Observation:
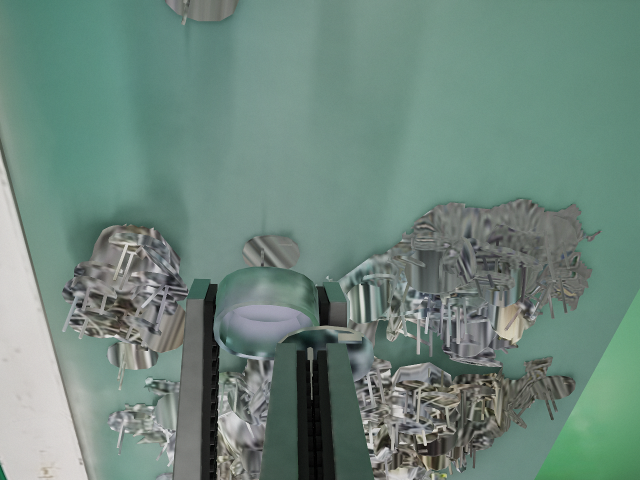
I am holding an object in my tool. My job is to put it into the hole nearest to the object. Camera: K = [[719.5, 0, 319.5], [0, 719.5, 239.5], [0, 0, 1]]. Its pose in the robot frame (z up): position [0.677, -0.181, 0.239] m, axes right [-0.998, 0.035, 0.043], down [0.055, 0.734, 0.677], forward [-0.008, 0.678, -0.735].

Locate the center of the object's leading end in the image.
(324, 355)

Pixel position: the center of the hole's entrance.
(266, 332)

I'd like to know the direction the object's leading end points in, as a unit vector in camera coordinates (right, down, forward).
[-0.03, -0.61, 0.79]

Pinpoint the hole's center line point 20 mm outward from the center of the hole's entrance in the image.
(265, 397)

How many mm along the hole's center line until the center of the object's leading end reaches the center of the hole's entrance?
9.9 mm

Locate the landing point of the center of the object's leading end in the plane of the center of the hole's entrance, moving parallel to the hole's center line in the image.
(322, 324)

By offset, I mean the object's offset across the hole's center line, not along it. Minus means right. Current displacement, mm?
-14.3 mm

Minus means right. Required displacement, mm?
14.3 mm

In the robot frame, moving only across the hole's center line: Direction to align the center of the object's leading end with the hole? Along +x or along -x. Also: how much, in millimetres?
14.4 mm +x

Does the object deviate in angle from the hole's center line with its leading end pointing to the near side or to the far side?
far side

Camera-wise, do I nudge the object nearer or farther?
farther

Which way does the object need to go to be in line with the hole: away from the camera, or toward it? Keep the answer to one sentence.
It needs to go away from the camera.

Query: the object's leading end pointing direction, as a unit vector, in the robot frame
[-0.01, 0.09, -1.00]

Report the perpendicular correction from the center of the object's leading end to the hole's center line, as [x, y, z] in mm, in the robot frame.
[14.4, 1.8, 0.0]

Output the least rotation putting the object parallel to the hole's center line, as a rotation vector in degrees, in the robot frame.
[-5, -1, 0]

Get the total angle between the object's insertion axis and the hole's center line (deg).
5
